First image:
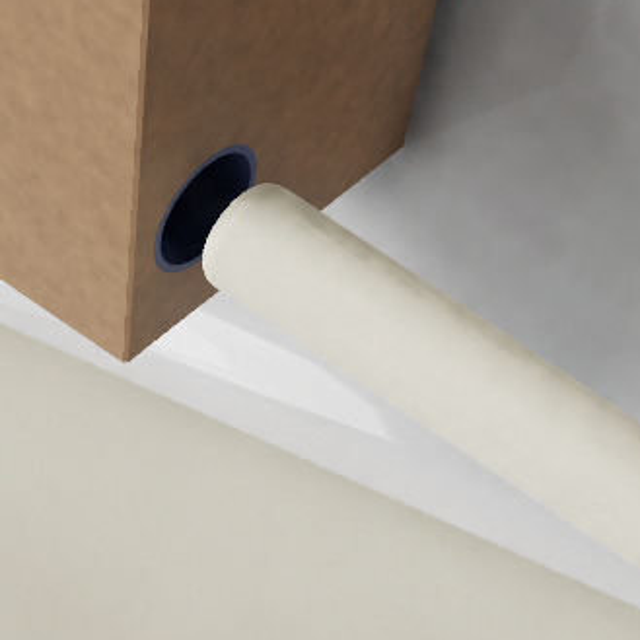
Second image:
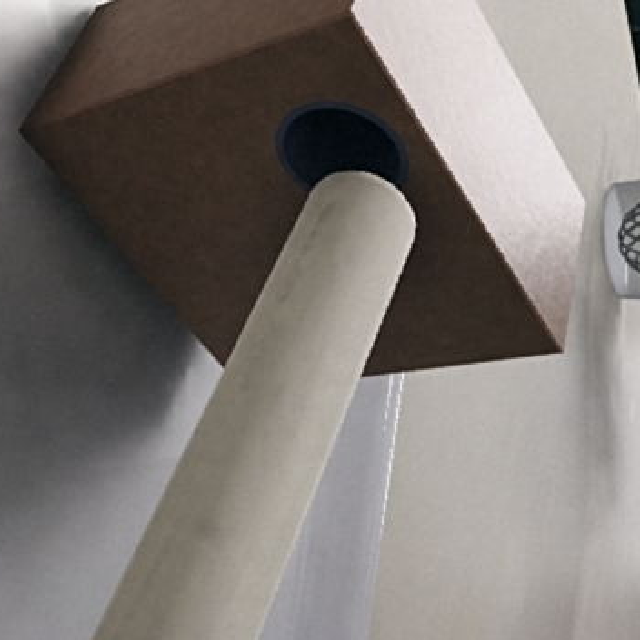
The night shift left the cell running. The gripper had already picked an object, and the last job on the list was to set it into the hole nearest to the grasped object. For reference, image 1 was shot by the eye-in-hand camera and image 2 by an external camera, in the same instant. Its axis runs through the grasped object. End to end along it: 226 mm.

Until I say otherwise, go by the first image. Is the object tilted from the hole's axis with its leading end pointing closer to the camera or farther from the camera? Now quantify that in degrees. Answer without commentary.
5° closer

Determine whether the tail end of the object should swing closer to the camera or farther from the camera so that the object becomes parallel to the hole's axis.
Closer

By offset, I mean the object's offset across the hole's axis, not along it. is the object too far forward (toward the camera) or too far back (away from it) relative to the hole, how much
too far forward, 5.2 mm

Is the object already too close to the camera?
Yes
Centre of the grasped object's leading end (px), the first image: (231, 224)
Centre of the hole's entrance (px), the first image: (206, 209)
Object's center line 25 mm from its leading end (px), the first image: (408, 341)
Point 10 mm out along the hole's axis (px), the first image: (272, 253)
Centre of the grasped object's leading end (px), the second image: (366, 205)
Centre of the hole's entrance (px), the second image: (341, 155)
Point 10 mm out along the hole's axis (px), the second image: (322, 209)
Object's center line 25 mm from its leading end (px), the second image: (302, 350)
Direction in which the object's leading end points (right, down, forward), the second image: [0.40, -0.68, 0.62]
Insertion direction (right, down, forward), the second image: [0.33, -0.71, 0.62]
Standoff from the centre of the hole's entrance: 6.0 mm
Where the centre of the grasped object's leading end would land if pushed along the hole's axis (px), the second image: (376, 173)
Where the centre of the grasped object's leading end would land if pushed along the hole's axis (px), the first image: (191, 198)
